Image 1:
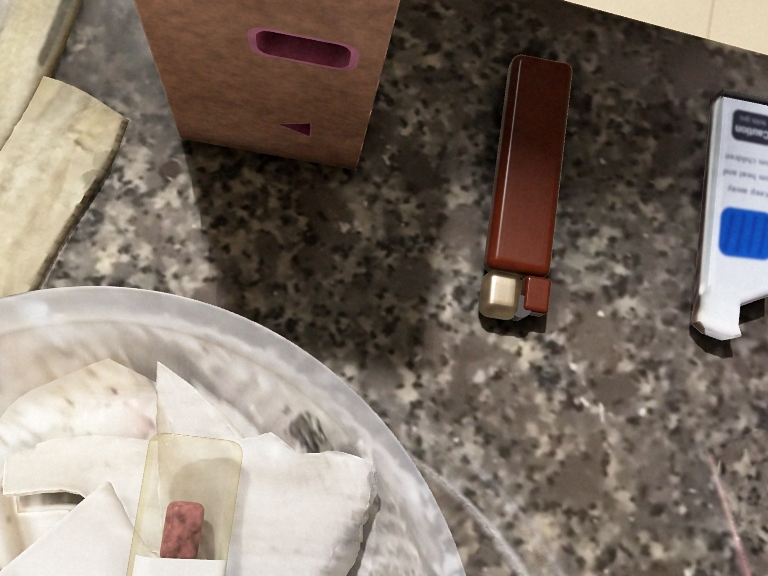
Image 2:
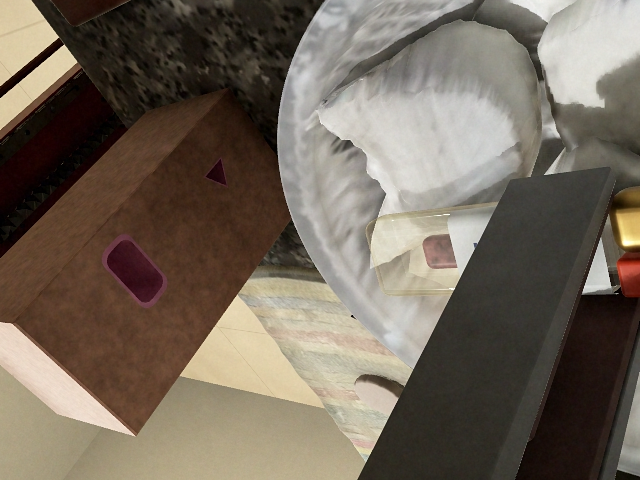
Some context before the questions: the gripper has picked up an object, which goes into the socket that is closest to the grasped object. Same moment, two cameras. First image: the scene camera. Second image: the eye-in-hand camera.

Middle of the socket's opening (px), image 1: (303,49)
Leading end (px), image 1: (198,436)
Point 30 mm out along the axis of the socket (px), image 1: (280,174)
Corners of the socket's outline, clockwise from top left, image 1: (255,28), (352,47), (348,69), (256,52)
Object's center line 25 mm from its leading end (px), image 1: (179,553)
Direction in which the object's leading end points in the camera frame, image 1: [0.12, -0.98, 0.18]
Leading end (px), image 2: (379,256)
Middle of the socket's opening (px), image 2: (135,271)
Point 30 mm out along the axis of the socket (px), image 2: (191,271)
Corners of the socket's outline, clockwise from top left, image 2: (125,235), (166,281), (145,307), (102,261)
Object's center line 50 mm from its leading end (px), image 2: (572,244)
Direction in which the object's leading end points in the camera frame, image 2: [-0.72, 0.06, 0.69]
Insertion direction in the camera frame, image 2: [-0.73, 0.03, 0.68]
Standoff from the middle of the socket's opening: 8.9 cm
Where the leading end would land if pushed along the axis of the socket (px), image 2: (173,260)
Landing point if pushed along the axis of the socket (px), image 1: (268,67)
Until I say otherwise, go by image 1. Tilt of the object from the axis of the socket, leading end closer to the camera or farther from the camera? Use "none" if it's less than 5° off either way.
none
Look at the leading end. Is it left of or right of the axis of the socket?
Left
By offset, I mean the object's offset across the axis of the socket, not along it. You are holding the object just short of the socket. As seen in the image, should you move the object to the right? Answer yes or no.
Yes
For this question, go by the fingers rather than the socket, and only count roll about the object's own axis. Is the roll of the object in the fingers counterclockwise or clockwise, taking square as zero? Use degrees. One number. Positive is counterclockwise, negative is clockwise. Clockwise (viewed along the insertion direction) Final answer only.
-27
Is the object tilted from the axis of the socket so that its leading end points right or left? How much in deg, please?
Left, 2°
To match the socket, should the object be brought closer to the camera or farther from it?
Closer
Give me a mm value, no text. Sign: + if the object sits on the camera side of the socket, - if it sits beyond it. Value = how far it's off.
-13
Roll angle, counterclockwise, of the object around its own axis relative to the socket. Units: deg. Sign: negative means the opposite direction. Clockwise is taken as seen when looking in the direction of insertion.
-26
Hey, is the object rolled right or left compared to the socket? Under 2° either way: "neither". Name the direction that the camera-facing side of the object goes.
Right
